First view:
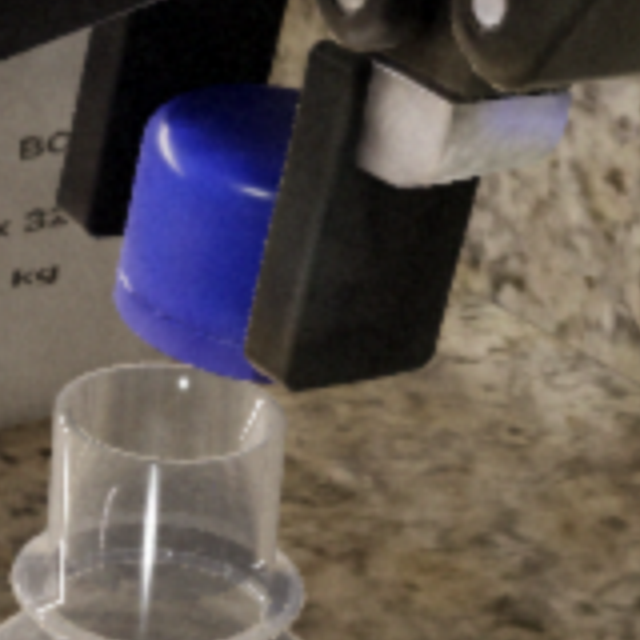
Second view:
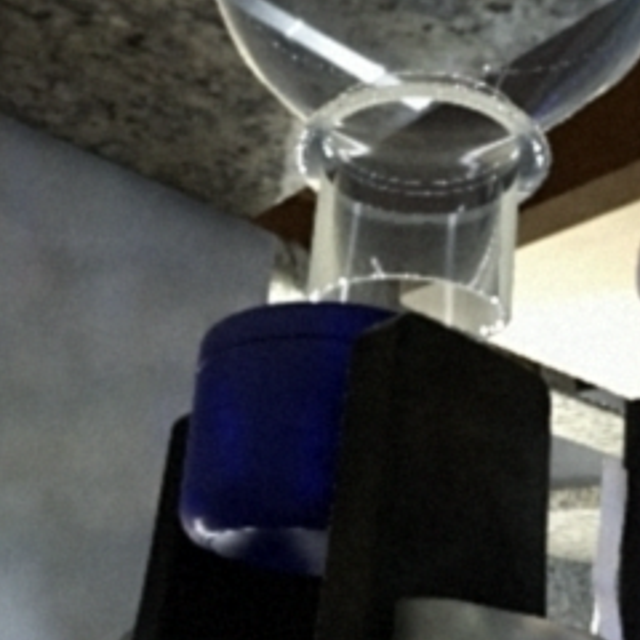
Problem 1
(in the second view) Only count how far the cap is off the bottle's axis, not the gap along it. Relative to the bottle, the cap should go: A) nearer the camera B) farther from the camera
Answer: B

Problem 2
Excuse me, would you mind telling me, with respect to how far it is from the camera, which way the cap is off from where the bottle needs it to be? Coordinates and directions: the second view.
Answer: Too near the camera

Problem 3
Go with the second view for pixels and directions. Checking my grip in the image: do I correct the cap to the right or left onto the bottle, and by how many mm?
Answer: Right, 8.3 mm

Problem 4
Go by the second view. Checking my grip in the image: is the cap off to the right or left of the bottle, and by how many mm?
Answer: Left, 8.3 mm

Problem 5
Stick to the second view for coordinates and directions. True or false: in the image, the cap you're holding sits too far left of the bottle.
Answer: True

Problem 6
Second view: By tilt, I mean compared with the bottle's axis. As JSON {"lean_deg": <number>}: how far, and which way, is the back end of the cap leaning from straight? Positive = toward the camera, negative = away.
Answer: {"lean_deg": 5.9}

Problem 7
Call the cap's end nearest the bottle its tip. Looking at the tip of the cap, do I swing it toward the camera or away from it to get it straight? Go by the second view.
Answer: Toward

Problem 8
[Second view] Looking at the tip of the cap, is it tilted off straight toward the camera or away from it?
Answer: Away
